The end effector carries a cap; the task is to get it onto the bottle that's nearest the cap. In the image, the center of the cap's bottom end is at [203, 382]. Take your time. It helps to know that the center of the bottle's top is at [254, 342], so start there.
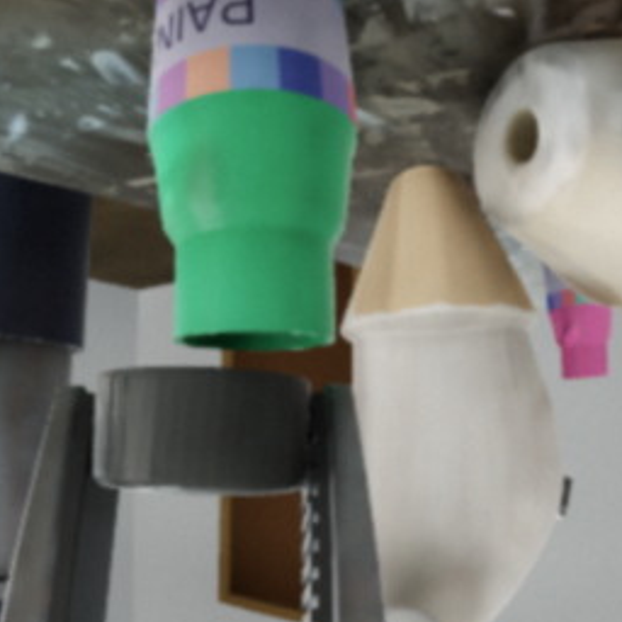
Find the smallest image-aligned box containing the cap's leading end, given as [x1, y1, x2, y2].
[96, 366, 310, 393]

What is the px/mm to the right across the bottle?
5.8

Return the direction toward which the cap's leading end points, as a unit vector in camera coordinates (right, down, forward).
[0.03, -0.97, 0.25]

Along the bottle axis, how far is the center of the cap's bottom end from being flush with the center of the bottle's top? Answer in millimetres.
7.2 mm

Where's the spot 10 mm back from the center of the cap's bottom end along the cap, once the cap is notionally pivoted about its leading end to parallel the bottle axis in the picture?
[202, 442]

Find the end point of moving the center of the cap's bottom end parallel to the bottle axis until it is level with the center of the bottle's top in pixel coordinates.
[203, 339]

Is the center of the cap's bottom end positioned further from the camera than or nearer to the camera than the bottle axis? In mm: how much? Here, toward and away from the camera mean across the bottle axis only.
Hard to tell from this view: probably between 9.0 mm nearer and 5.0 mm further. A closer look or another angle would help.

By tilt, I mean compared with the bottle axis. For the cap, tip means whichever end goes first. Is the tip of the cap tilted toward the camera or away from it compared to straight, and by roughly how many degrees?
Away from the camera, 4°

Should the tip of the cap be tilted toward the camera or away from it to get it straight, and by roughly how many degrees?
Toward the camera, 4°

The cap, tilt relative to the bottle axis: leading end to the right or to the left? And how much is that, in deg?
right, 1 deg
